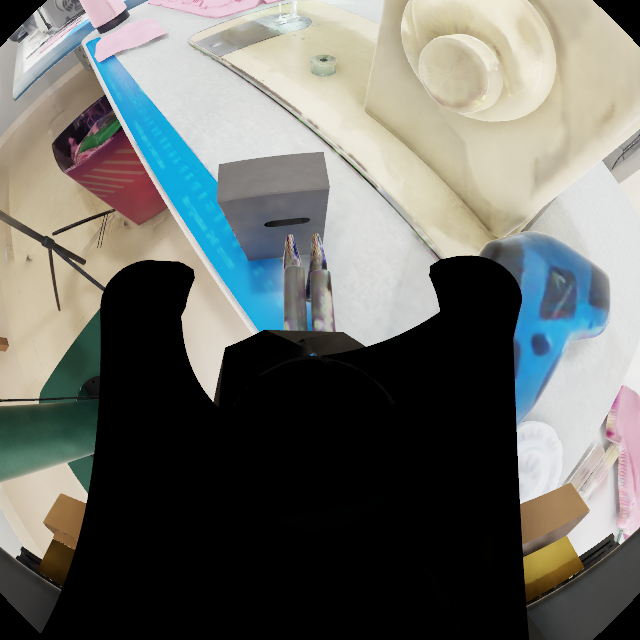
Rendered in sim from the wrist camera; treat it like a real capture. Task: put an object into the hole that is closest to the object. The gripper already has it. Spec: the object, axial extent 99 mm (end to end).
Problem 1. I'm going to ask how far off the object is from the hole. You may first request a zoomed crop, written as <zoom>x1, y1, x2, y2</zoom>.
<zoom>190, 170, 380, 360</zoom>
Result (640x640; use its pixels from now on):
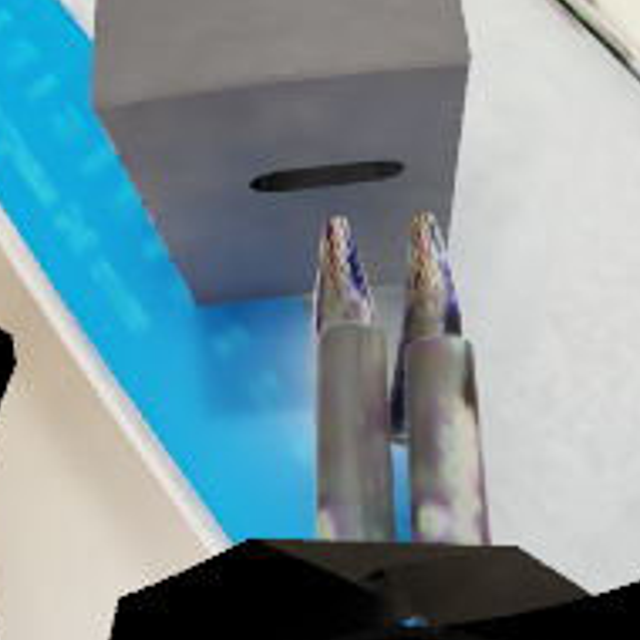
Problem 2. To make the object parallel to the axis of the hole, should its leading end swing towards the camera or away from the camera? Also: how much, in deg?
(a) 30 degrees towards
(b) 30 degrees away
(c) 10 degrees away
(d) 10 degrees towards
d
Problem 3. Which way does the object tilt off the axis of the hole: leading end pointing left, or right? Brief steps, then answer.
Leading end at [379, 216]
30 mm back along its center line: [389, 456]
If it were straight, that would be at [408, 469]
The difference has a component of 18.4 px left
At about 9.64 px/mm, that's 18.4 / 9.64 = 1.9 mm
Its tail end leans asin(1.9 / 30) = 4° that way, so its leading end points right
So: right
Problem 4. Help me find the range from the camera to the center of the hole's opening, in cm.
11.7 cm
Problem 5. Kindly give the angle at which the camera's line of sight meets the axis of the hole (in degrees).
61
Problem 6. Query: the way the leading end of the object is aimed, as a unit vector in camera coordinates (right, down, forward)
[-0.06, -0.94, 0.33]
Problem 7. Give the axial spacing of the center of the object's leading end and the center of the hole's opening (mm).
6.0
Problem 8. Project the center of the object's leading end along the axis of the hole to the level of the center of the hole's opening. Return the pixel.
[374, 171]
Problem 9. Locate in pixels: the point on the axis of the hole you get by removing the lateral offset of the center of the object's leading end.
[330, 221]
